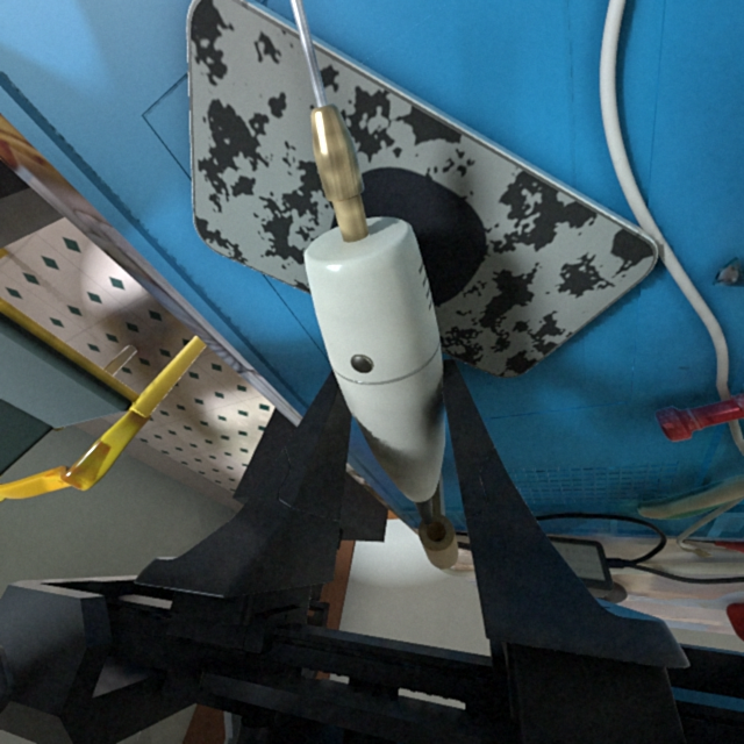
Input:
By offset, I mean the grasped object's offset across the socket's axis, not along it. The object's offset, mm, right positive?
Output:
-3 mm
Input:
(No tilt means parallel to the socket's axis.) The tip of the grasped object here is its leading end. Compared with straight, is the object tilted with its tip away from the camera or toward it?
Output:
It's tilted with its tip toward the camera.
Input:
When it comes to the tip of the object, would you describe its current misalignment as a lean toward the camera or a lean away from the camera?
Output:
Toward
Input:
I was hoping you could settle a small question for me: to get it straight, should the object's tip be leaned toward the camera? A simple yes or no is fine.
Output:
No
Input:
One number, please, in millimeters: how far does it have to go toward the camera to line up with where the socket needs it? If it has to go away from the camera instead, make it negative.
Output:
+7 mm
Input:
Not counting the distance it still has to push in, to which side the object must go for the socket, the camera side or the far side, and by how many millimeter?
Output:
To the camera side, 7 mm.
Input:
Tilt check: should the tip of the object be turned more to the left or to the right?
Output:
right
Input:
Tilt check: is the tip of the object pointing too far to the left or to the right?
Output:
left
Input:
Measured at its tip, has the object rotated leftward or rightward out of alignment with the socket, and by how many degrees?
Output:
Leftward, 2°
